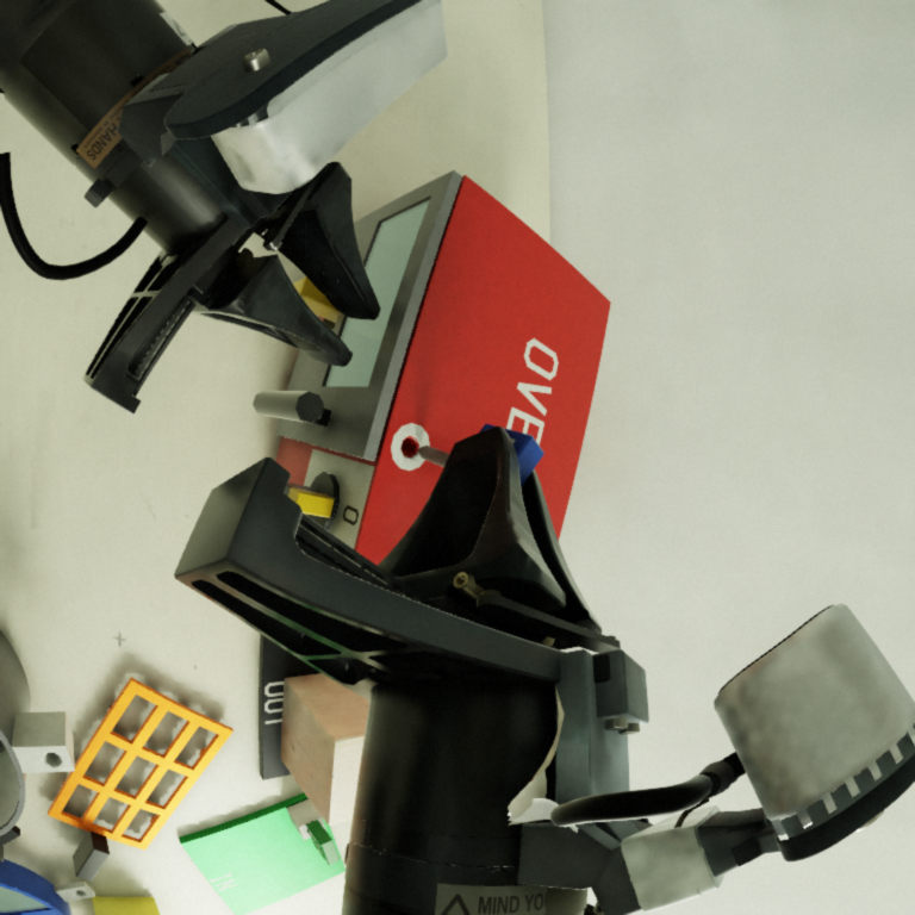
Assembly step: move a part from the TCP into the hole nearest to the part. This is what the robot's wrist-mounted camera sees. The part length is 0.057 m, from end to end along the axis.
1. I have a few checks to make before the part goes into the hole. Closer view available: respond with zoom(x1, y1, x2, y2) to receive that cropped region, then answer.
zoom(390, 410, 510, 530)
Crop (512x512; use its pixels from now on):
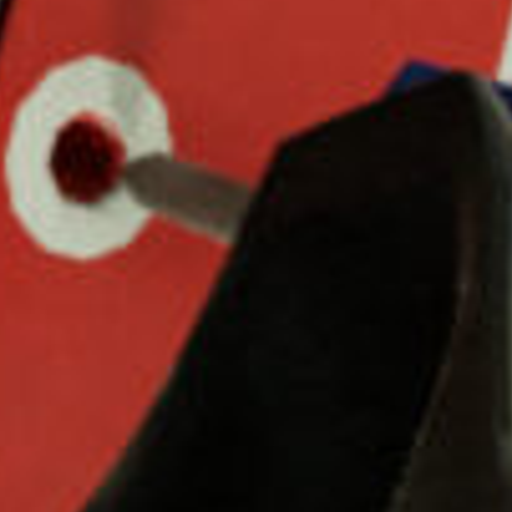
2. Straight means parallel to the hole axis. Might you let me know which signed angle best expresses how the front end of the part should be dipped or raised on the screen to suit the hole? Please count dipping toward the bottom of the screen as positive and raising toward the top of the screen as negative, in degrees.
+5.8°
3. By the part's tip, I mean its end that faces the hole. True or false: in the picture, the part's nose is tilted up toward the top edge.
True
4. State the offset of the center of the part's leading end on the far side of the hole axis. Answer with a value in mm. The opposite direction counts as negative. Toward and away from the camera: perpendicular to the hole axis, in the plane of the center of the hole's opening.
3.5
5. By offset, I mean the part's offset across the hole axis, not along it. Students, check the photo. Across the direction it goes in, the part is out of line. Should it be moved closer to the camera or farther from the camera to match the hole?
Closer
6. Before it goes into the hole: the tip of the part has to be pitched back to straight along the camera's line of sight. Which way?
Toward the lens
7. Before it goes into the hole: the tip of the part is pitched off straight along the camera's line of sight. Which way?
Away from the lens
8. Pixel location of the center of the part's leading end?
(128, 170)
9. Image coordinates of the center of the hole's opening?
(90, 158)
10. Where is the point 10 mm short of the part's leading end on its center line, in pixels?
(183, 192)
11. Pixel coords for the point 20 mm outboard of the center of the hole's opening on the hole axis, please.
(216, 182)
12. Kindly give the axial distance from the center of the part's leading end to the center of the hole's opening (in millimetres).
1.8
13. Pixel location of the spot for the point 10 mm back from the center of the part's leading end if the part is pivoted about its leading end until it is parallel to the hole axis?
(189, 182)
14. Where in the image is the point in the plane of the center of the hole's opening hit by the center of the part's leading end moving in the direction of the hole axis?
(117, 168)
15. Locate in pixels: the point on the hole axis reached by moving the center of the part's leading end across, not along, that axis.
(101, 160)
